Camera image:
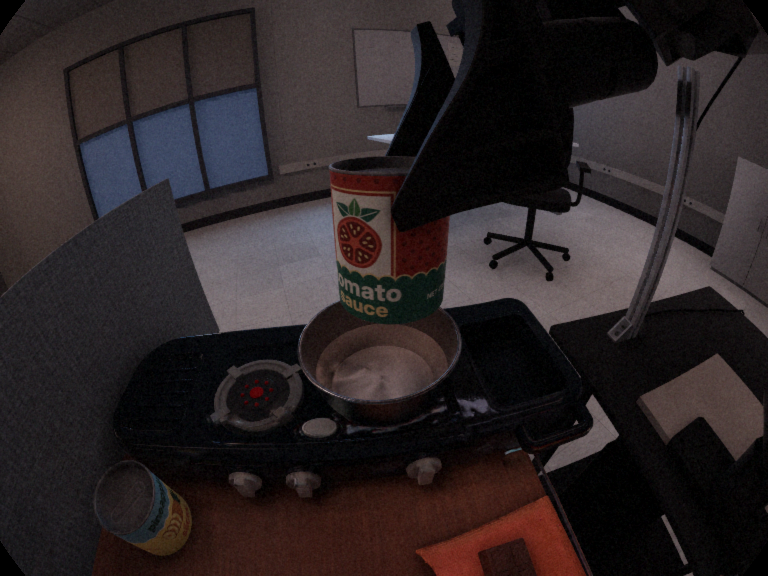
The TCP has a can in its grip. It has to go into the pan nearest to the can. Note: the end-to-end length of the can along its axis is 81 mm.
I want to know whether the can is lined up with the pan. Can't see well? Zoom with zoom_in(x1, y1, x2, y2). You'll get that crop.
zoom_in(80, 60, 520, 500)
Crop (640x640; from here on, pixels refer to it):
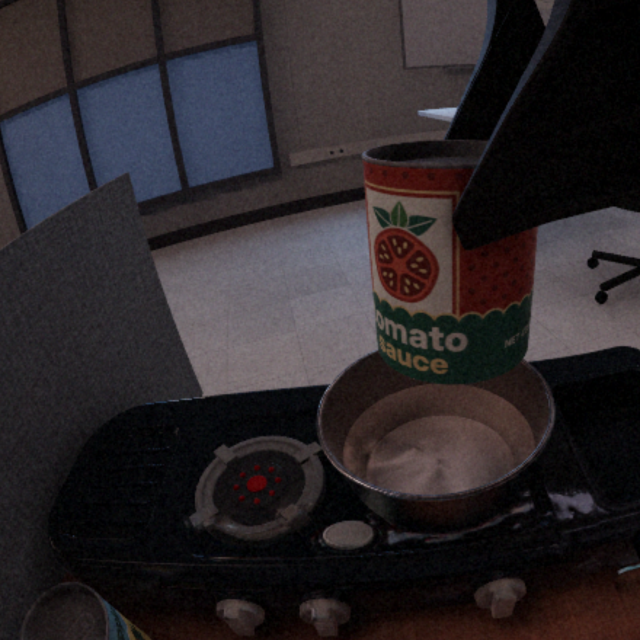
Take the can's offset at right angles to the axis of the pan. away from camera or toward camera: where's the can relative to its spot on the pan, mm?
toward camera, 5.4 mm
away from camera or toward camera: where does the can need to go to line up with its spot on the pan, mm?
away from camera, 5.4 mm
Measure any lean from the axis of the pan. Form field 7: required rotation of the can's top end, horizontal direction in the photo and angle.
Left, 2.6°
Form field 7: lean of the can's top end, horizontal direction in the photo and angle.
Right, 2.6°
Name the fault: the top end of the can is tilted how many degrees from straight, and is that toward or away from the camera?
2.2 degrees away from the camera
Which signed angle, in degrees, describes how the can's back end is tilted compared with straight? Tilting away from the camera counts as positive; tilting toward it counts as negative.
+2.2°
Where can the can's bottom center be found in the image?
[452, 340]
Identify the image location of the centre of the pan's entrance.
[434, 403]
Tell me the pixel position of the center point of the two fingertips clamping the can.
[442, 208]
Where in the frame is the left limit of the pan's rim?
[322, 409]
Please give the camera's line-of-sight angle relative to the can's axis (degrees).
58.5
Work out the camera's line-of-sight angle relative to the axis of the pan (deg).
48.7
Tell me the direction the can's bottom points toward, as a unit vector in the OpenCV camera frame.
[0.01, 0.86, 0.51]
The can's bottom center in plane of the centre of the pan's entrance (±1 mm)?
No
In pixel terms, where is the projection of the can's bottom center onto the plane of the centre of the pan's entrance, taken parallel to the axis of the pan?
[456, 408]
